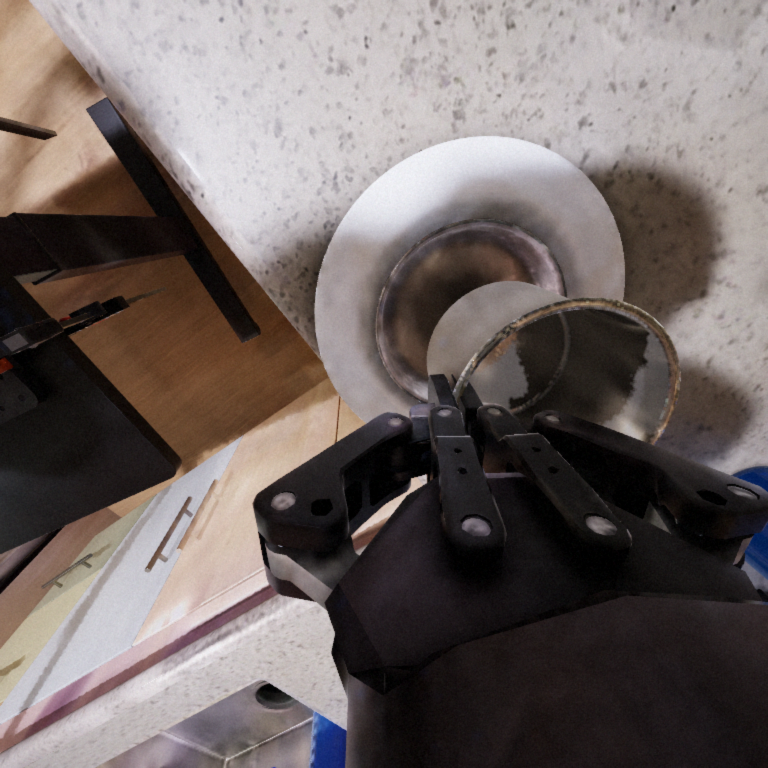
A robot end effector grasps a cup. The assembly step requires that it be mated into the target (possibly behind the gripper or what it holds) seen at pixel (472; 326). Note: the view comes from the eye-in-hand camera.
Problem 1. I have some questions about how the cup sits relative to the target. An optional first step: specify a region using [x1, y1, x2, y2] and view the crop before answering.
[320, 100, 710, 490]
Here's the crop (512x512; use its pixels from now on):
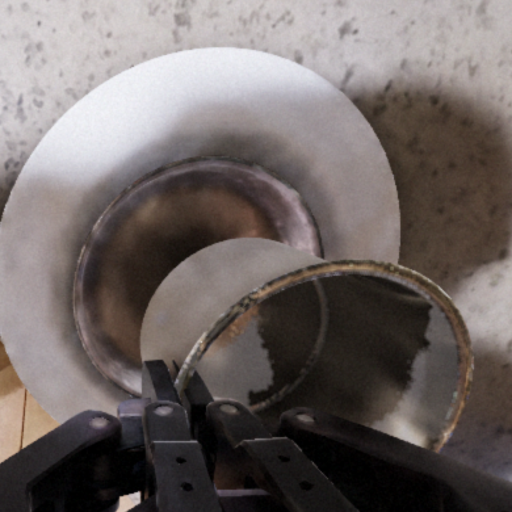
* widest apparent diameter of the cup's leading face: 196 px
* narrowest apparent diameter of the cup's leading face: 166 px
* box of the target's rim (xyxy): [77, 162, 321, 405]
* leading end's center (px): (233, 334)
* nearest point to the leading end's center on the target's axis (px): (216, 310)
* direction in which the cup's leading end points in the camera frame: [-0.06, -0.41, 0.91]
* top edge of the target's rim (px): (214, 161)
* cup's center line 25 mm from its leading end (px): (253, 353)
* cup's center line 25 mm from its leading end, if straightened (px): (254, 353)
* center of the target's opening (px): (200, 296)

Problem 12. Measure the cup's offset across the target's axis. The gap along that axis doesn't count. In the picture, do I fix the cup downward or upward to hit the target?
Fix it upward in the picture.
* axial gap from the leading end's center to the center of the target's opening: 24.5 mm
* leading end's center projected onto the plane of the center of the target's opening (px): (215, 319)
